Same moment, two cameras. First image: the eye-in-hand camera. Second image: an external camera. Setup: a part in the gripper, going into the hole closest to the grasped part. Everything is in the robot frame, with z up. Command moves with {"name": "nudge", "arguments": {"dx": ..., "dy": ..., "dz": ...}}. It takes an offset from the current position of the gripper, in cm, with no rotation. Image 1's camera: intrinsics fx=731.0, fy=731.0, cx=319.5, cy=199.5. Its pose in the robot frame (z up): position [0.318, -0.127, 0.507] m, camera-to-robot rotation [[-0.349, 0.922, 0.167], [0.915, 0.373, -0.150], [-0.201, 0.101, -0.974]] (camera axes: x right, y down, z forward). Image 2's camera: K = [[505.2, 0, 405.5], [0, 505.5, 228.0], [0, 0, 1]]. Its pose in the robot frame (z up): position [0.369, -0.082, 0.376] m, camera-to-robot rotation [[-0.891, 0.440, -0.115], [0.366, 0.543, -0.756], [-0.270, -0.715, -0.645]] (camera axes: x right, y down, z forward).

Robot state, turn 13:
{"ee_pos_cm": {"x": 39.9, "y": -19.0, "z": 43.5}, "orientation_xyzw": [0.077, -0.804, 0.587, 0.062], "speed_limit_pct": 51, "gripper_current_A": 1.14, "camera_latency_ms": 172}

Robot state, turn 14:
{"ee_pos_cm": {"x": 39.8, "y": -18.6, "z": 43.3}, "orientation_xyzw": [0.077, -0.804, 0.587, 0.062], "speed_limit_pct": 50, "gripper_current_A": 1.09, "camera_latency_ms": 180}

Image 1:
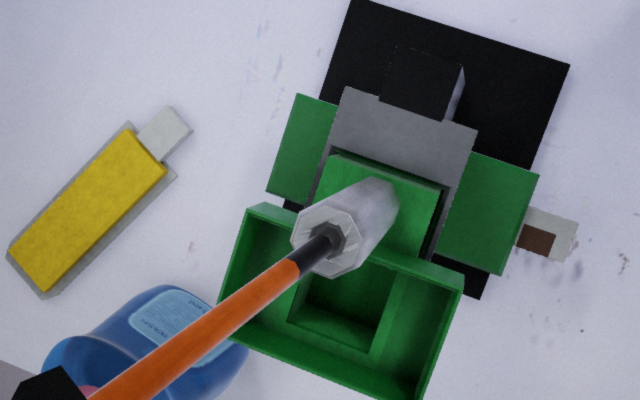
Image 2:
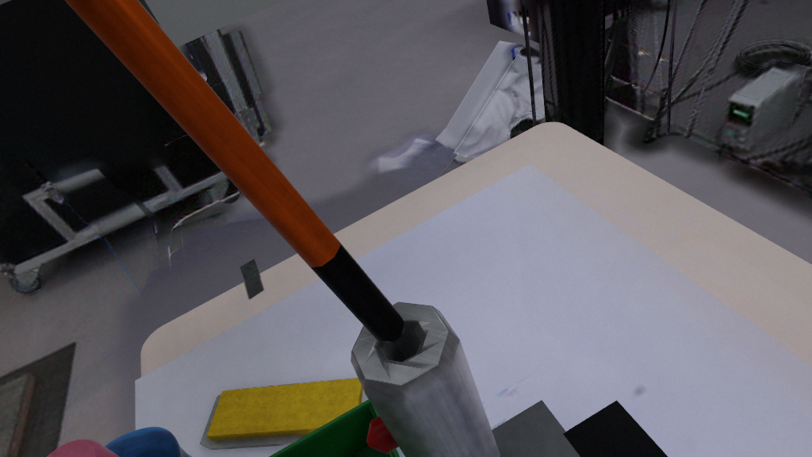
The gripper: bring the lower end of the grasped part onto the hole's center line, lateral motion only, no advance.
{"name": "nudge", "arguments": {"dx": 0.0, "dy": 0.0, "dz": 0.0}}
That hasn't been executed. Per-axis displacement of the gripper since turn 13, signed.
{"x": -0.1, "y": 0.4, "z": -0.2}
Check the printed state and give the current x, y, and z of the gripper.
{"x": 39.8, "y": -18.6, "z": 43.3}
